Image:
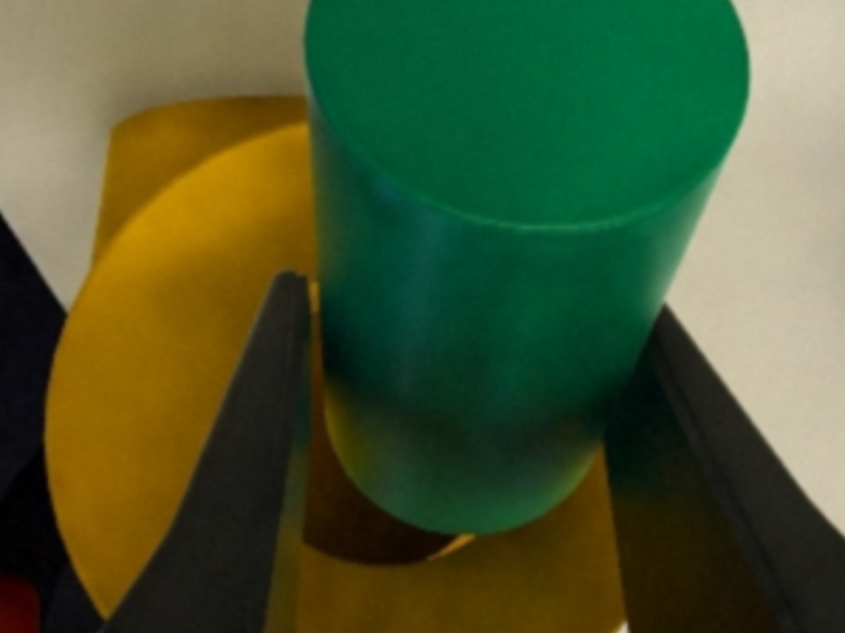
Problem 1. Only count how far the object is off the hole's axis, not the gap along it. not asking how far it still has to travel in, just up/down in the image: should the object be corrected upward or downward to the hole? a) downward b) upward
a
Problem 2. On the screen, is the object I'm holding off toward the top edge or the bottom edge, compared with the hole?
top
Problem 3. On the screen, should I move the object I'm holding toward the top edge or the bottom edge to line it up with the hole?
bottom
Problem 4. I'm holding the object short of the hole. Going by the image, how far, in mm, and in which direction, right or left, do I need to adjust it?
7.5 mm, left
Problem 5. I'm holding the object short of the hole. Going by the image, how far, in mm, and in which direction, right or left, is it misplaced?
7.5 mm, right
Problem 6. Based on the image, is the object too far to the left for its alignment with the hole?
No
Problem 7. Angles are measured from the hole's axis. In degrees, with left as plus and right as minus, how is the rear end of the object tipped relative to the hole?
+7°
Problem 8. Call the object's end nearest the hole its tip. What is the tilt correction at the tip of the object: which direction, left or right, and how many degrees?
Left, 7°
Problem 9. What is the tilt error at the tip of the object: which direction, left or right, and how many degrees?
Right, 7°
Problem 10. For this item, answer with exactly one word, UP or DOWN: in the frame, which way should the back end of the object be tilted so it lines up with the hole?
DOWN
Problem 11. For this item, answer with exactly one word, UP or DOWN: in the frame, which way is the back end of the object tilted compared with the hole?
UP
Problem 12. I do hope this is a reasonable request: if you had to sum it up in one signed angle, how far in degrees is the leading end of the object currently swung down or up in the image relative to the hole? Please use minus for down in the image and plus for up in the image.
-13°
